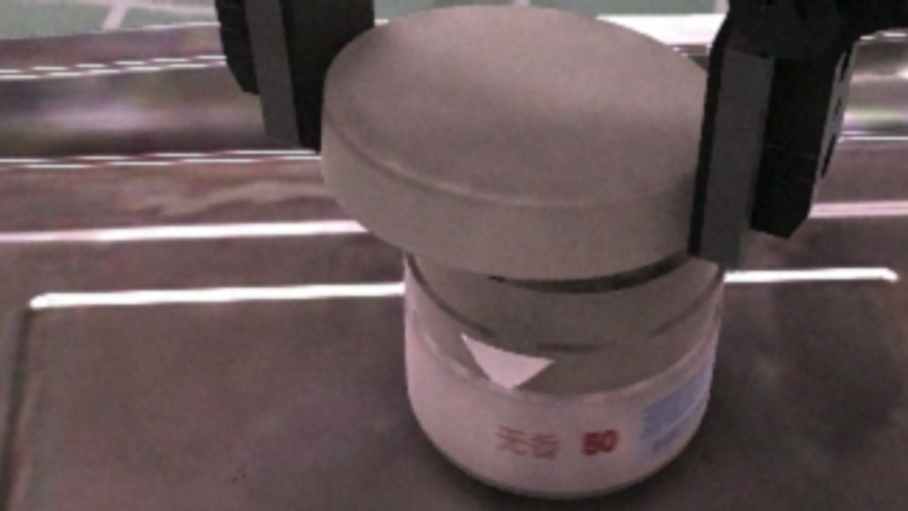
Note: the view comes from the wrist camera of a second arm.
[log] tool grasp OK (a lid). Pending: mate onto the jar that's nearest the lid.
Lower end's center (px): (519, 170)
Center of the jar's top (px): (569, 177)
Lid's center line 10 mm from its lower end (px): (527, 103)
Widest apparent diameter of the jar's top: 326 px
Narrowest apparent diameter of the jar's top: 221 px
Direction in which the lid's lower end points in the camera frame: [-0.08, 0.76, 0.64]
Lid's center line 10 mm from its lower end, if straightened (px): (521, 112)
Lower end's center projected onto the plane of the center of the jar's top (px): (518, 230)
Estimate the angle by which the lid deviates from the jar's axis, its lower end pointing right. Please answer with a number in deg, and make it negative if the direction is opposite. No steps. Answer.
-4
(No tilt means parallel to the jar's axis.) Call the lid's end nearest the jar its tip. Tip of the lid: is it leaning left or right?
Left.
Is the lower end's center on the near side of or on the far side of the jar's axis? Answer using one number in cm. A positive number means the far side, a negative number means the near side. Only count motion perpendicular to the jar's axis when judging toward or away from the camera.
-1.11
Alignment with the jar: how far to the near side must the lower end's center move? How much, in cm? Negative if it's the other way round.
-1.11
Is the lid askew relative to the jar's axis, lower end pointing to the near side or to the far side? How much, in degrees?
Near side, 12°
